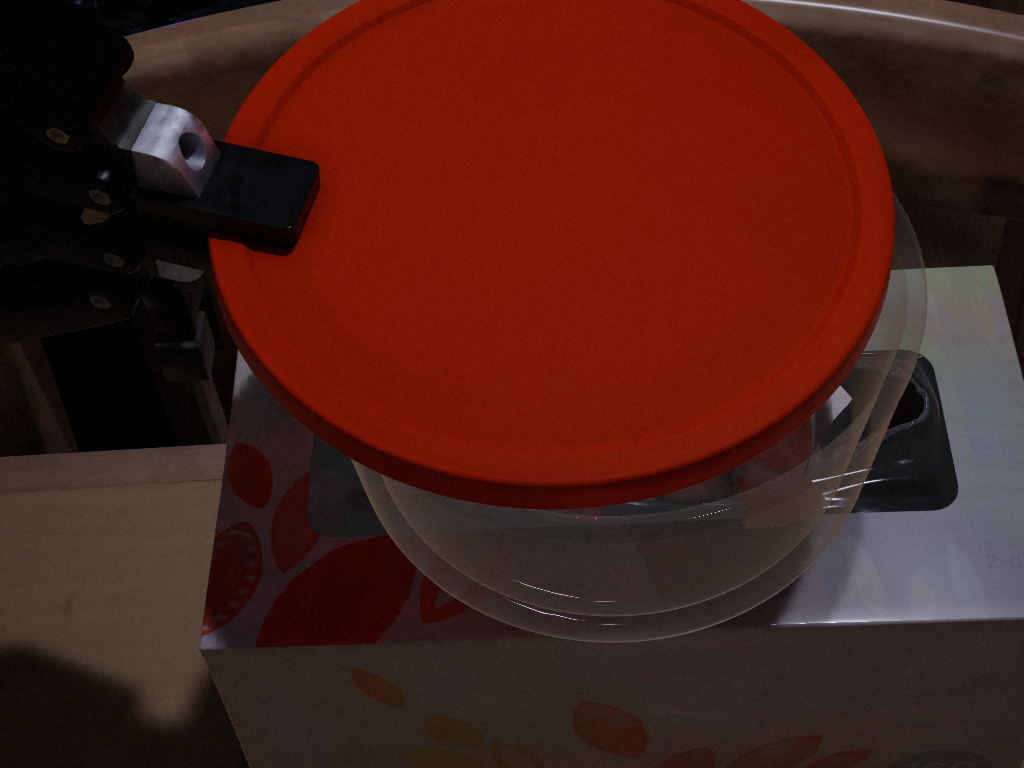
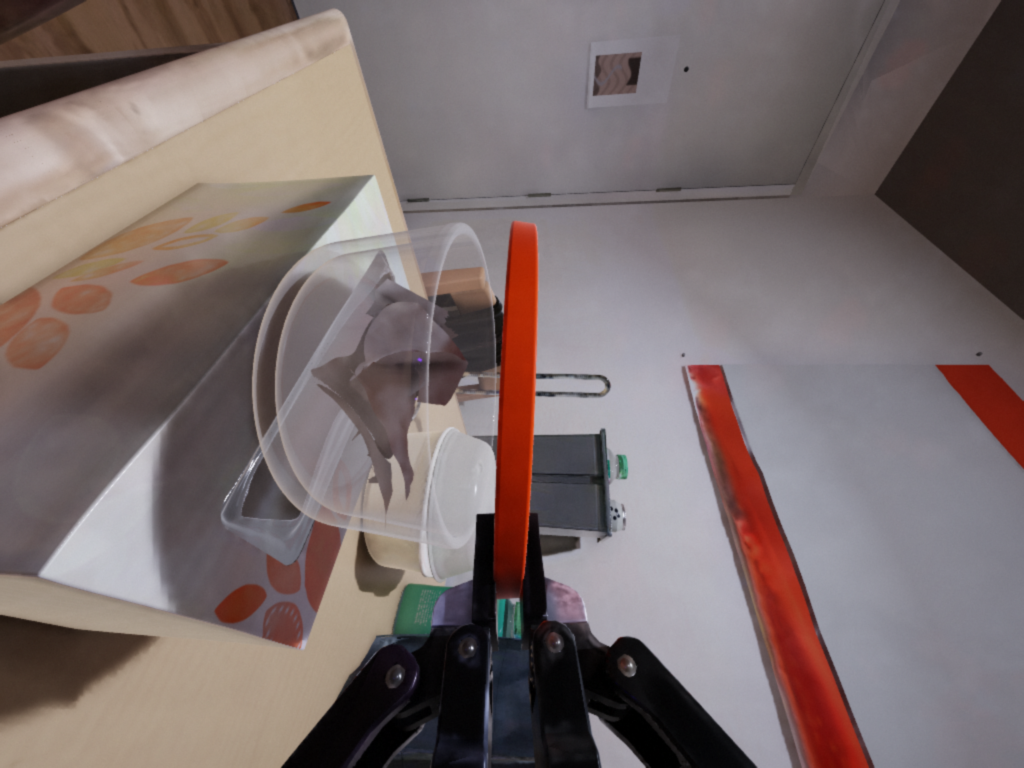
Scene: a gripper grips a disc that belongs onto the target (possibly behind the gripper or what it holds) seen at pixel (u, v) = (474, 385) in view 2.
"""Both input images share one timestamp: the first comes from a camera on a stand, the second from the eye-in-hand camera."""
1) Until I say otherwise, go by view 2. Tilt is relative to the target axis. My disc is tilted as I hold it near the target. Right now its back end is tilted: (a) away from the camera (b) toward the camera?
a
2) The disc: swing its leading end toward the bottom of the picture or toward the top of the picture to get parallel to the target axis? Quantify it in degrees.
1° down
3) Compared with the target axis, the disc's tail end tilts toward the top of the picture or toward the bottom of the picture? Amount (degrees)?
1° down
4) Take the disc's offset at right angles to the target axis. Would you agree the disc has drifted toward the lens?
Yes
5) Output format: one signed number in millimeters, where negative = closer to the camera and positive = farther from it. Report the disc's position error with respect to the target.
-10.6
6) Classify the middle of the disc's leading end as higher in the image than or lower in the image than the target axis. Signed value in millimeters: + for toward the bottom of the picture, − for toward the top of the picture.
+8.9
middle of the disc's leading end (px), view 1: [549, 214]
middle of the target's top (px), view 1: [608, 268]
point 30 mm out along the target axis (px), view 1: [607, 179]
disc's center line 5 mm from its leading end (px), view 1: [549, 200]
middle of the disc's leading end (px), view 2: [505, 404]
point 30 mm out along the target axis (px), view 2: [534, 386]
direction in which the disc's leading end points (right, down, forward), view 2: [-1.00, -0.04, 0.01]
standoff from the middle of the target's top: 16.9 mm
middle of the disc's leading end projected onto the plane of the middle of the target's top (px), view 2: [470, 403]
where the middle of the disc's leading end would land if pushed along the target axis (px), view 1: [552, 263]
